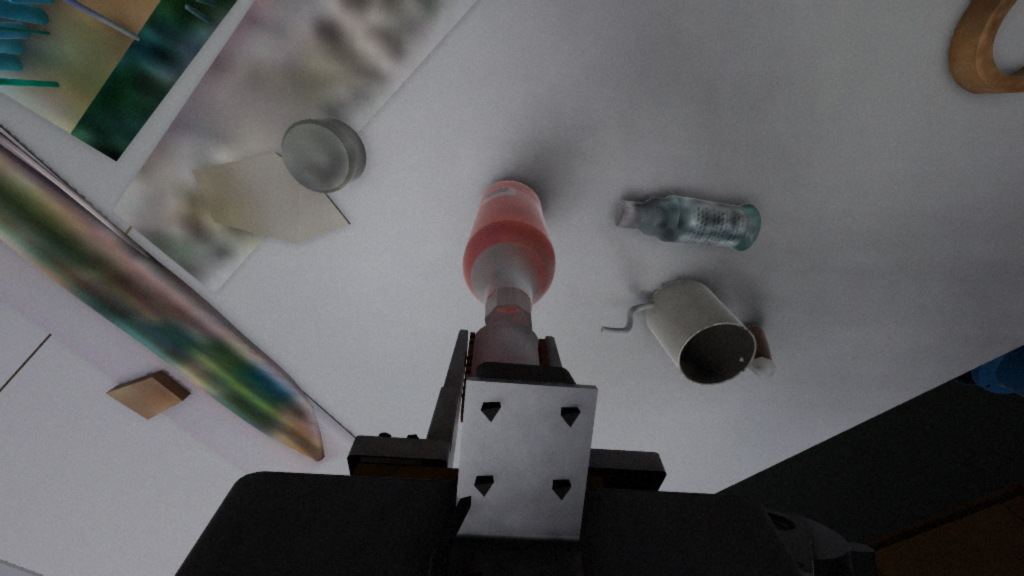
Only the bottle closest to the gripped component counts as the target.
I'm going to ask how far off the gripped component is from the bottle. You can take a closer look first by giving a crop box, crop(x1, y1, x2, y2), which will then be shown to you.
crop(440, 270, 570, 400)
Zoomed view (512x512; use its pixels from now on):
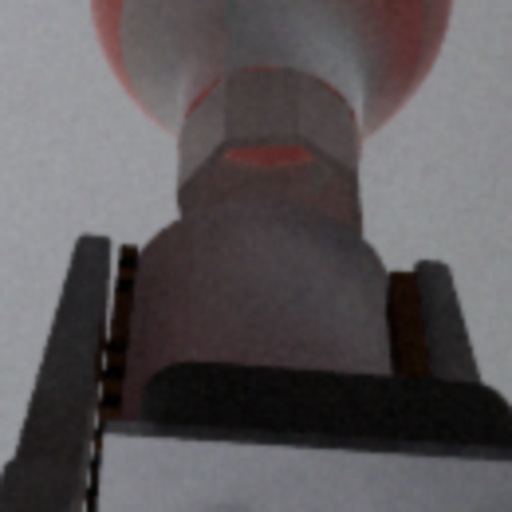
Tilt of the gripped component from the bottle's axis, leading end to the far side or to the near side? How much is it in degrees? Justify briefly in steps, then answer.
If it were straight, the gripped component would be seen about 35° from end-on
It's seen about 43° from end-on
Its rear end leans 43 - 35 = 8° to the far side, so its leading end points to the near side
Final answer: Near side, 8°
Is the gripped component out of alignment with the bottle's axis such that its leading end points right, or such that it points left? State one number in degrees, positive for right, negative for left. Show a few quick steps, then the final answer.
Leading end at (258, 305)
10 mm back along its center line: (257, 367)
If it were straight, that would be at (257, 358)
The difference has a component of 0.2 px left
At about 9.0 px/mm, that's 0.2 / 9.0 = 0.0 mm
Its rear end leans asin(0.0 / 10) = 0° that way
Final answer: 0
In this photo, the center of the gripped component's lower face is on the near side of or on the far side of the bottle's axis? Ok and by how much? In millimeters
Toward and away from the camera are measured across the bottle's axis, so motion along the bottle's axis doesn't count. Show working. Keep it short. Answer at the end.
Leading end at (258, 305), bottle at (270, 215)
Gap along the axis ≈ 15.3 mm
Pushed straight on, it lands at (258, 234)
Its miss has a component of 19.2 px to the far side
Scale that way ≈ 6.75 px/mm
Offset = 19.2 / 6.75 = 2.8 mm
Final answer: Far side, 2.8 mm
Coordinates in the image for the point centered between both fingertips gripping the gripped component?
(257, 304)
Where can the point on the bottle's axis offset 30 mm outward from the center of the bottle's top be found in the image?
(271, 363)
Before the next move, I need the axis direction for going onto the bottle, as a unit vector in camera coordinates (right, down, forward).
[-0.01, -0.44, 0.90]
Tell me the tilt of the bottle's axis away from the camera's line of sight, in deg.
32°
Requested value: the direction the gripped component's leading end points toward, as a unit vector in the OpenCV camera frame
[-0.01, -0.56, 0.83]
